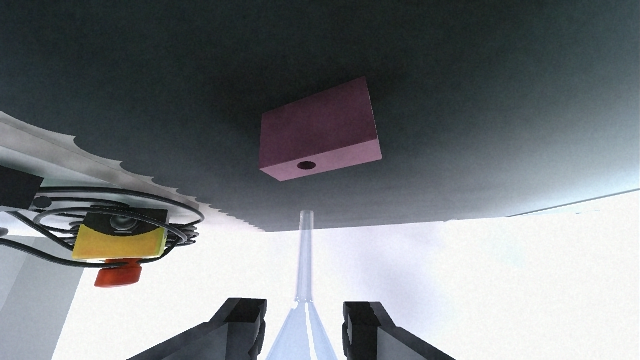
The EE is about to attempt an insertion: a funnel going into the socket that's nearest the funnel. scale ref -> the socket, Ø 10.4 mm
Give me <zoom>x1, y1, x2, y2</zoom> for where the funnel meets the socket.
<zoom>200, 130, 370, 300</zoom>
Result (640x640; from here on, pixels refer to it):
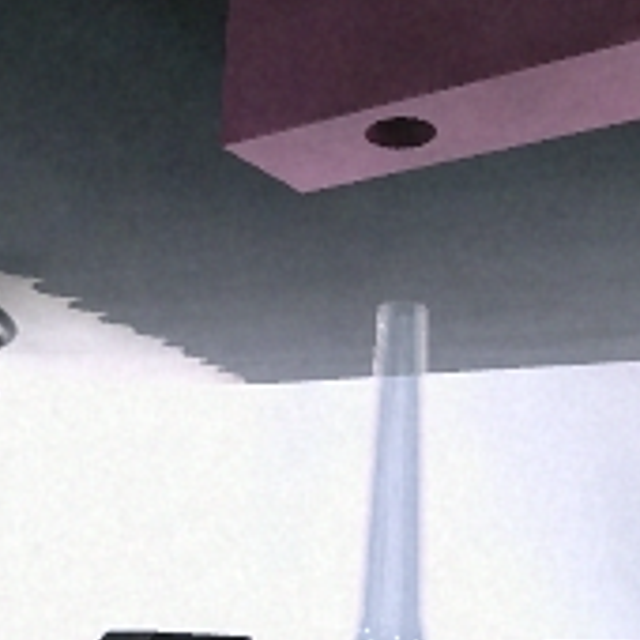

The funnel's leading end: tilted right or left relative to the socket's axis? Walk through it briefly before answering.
Leading end at (402, 307)
30 mm back along its center line: (393, 571)
If it were straight, that would be at (411, 569)
The difference has a component of 17.7 px left
At about 9.13 px/mm, that's 17.7 / 9.13 = 1.9 mm
Its rear end leans asin(1.9 / 30) = 4° that way, so its leading end points right
Final answer: right

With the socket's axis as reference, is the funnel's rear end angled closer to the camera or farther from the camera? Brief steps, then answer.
If it were straight, the funnel would be seen about 77° from end-on
It's seen about 68° from end-on
Its rear end leans 77 - 68 = 9° closer to the camera, so its leading end points farther from the camera
Final answer: closer

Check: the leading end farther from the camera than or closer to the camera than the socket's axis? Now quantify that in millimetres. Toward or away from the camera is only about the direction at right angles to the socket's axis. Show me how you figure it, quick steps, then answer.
Leading end at (402, 307), socket at (400, 133)
Gap along the axis ≈ 25.7 mm
Pushed straight in, it lands at (396, 129)
Its miss has a component of 5.0 px closer to the camera
Scale that way ≈ 3.13 px/mm
Offset = 5.0 / 3.13 = 1.6 mm
Final answer: 1.6 mm closer
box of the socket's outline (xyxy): [364, 117, 436, 149]
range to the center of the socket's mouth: 10.4 cm
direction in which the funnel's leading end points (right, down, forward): [0.00, -0.85, 0.53]
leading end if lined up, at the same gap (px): (407, 310)
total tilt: 10°
